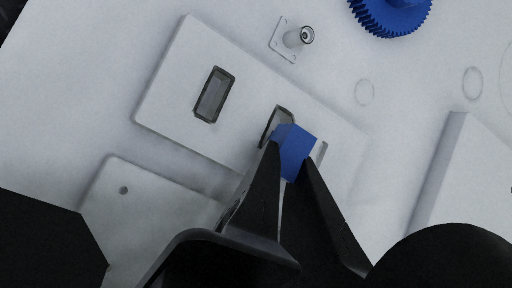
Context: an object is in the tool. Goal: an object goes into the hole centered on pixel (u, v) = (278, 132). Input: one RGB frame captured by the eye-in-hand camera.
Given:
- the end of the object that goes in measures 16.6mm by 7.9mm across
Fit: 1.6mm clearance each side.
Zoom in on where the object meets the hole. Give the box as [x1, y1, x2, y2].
[200, 60, 330, 190]
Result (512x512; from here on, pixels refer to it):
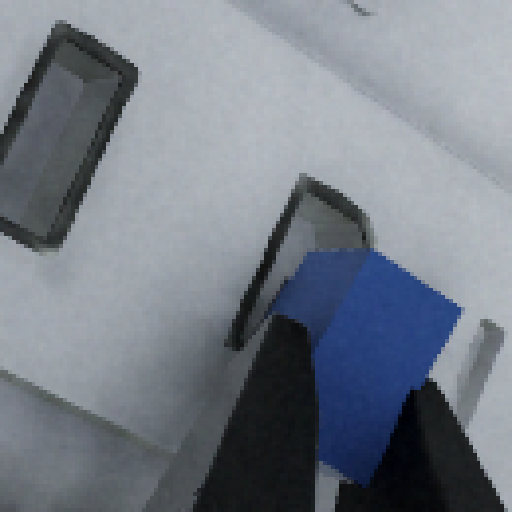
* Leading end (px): (277, 355)
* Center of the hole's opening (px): (309, 284)
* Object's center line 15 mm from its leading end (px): (327, 362)
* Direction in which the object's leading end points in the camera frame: [-0.32, -0.03, 0.95]
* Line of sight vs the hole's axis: 32.8 degrees
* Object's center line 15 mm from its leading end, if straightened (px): (350, 367)
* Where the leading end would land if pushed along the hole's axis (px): (262, 353)
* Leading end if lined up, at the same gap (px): (326, 285)
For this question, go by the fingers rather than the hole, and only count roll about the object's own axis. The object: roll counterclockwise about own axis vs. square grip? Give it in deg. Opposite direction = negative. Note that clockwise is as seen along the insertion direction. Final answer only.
-8.4
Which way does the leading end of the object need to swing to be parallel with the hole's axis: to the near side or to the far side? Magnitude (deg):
11.1 degrees to the near side
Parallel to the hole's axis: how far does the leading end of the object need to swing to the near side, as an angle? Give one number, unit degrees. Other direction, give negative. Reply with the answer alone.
+11.1
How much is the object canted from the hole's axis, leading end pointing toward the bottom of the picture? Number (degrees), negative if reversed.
+0.8
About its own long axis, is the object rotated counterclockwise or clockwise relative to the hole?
Clockwise
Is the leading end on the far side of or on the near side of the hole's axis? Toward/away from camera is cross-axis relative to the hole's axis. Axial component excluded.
Near side
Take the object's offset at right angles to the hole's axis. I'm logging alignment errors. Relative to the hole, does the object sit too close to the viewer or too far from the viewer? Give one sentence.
It sits too close to the viewer.
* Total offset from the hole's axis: 10.4 mm
